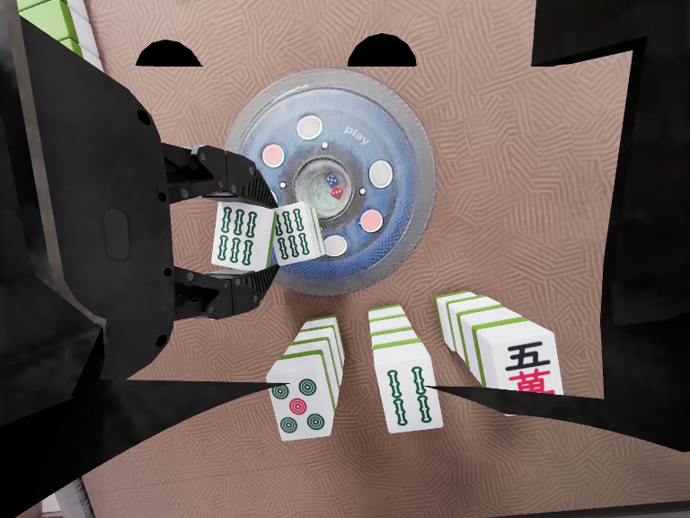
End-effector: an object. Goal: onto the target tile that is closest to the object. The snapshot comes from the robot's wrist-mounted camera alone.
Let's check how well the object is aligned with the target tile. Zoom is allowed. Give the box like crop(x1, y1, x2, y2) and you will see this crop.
crop(150, 130, 360, 340)
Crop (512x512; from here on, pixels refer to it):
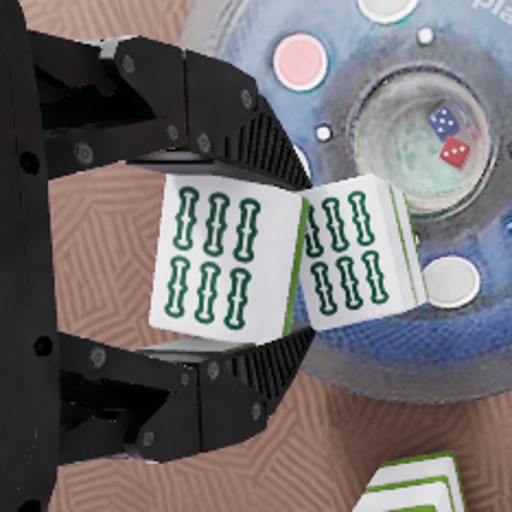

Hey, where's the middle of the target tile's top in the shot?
(342, 253)

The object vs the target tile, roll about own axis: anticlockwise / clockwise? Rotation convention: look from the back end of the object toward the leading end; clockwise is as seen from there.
clockwise

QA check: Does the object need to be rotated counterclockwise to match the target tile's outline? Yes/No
Yes

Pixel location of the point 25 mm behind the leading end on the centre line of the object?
(211, 258)

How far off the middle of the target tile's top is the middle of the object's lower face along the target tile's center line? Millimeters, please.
3.0 mm

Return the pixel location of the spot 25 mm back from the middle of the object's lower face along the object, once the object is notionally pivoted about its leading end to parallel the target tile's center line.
(209, 259)

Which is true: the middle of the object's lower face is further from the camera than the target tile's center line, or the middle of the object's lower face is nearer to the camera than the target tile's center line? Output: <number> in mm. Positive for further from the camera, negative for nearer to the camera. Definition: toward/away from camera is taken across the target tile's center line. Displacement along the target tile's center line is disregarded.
31.4

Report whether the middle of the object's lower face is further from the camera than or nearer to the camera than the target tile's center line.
further

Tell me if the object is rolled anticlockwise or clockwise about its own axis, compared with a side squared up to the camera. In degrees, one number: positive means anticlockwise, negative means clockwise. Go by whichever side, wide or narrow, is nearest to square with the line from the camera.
-10

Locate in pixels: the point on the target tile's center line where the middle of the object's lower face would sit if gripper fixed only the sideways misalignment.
(339, 253)

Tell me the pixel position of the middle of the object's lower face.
(252, 259)

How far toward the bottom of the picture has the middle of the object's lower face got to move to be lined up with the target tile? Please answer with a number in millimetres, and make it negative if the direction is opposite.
-2.7

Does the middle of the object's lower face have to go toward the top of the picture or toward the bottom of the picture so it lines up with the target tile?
up

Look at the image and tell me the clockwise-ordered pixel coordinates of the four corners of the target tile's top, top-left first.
(277, 195), (374, 171), (406, 312), (311, 332)

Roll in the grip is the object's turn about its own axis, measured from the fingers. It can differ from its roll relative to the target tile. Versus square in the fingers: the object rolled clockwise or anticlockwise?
clockwise

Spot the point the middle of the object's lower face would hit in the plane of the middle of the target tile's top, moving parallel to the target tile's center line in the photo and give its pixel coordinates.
(256, 259)

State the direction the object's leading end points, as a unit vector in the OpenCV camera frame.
[0.06, -0.10, 0.99]
